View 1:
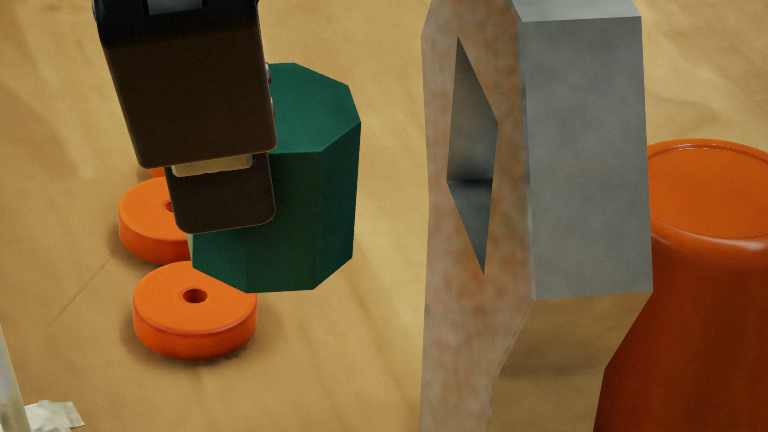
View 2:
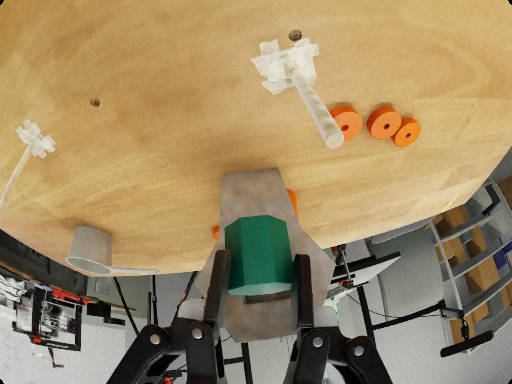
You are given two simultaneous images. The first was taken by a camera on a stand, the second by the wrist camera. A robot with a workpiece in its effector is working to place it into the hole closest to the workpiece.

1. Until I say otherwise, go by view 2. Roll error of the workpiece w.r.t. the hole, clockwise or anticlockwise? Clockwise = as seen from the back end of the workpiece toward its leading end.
Clockwise
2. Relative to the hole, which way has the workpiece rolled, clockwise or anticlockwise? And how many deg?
2° clockwise
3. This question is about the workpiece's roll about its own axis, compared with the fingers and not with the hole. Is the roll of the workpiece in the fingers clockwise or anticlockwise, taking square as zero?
Anticlockwise
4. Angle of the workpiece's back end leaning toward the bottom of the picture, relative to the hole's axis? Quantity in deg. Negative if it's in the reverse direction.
0
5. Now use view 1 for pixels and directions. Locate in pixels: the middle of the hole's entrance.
(470, 154)
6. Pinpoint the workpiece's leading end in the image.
(350, 172)
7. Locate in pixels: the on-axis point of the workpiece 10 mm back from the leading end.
(308, 175)
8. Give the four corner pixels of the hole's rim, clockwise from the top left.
(457, 35), (498, 123), (483, 275), (446, 181)
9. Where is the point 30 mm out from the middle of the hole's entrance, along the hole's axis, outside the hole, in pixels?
(344, 161)
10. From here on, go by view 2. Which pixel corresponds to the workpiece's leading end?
(259, 266)
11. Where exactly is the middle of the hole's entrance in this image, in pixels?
(266, 276)
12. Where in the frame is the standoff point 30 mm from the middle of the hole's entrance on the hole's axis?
(265, 266)
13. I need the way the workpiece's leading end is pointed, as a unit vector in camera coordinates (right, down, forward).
[0.06, 0.57, 0.82]
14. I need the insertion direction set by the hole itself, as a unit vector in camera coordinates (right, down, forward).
[0.06, 0.57, 0.82]
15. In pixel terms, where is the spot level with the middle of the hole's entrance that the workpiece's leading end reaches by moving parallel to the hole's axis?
(261, 276)
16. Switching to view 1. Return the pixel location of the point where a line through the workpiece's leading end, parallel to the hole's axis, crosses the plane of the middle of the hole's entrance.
(474, 164)
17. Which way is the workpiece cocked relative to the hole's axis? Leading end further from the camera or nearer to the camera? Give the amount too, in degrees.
0°
